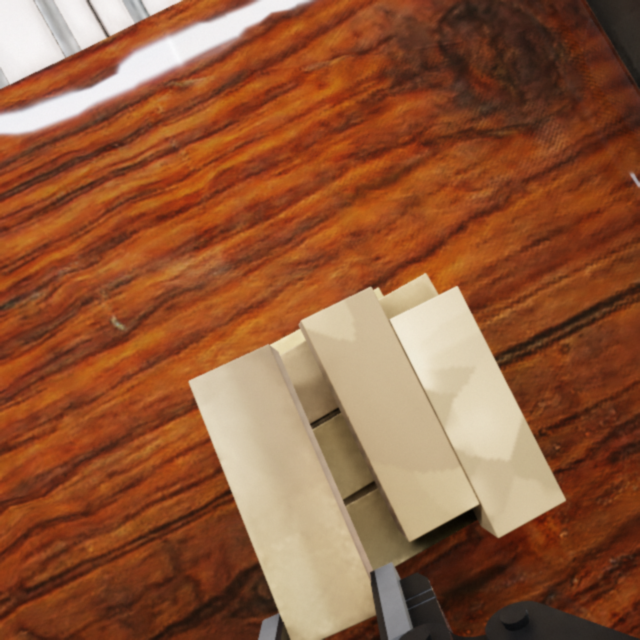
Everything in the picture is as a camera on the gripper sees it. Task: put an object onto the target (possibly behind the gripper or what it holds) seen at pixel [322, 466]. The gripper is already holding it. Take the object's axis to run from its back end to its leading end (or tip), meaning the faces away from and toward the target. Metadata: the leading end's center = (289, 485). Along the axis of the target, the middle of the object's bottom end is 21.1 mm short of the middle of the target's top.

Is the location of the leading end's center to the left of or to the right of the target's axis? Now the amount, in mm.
Left, 11 mm
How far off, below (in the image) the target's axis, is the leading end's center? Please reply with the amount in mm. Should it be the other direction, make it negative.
2
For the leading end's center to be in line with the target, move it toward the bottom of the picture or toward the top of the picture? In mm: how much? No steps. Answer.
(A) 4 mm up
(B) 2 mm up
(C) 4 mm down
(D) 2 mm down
B
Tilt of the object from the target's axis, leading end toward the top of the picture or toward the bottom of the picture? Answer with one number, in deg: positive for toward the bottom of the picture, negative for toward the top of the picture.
4.5
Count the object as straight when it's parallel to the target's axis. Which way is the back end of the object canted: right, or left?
It's canted left.
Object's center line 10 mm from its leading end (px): (284, 488)
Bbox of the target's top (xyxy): [270, 414, 374, 520]
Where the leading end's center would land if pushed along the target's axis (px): (287, 473)
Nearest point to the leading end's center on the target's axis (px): (329, 477)
